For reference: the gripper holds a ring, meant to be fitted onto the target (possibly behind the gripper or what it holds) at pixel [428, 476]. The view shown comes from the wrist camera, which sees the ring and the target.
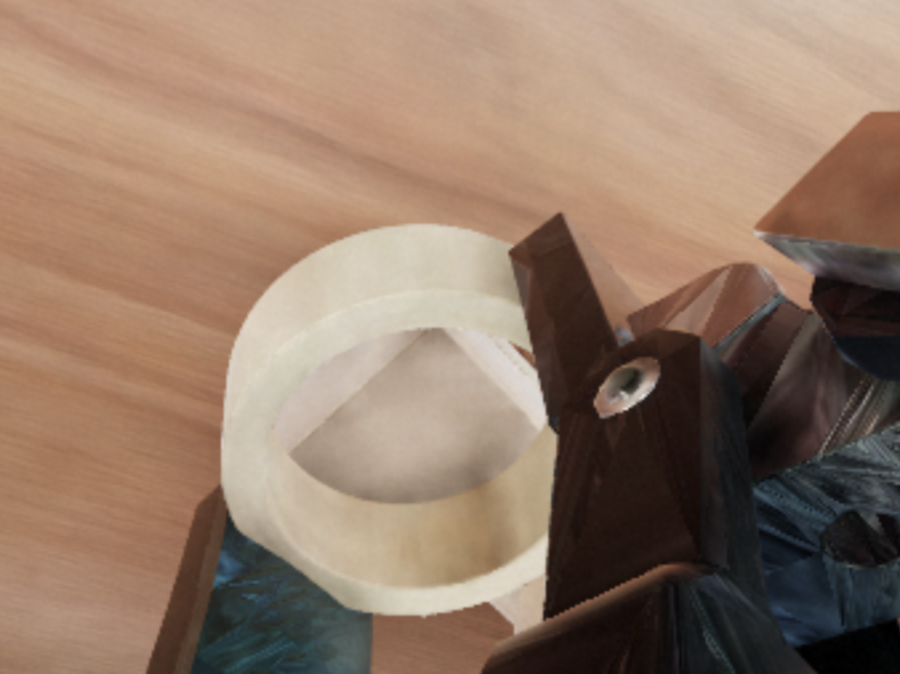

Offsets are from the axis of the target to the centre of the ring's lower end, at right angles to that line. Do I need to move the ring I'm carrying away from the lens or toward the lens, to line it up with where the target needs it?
I need to move it away from the lens.
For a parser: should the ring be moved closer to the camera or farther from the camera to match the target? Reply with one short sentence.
It should be moved farther from the camera.
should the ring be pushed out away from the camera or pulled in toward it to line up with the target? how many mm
pushed out away from the camera, 15 mm
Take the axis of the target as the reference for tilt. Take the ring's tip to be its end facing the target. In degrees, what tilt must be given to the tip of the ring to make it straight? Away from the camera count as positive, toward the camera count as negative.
+14.1°
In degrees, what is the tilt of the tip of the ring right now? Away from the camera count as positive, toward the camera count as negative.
-14.1°
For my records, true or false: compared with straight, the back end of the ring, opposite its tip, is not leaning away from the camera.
False
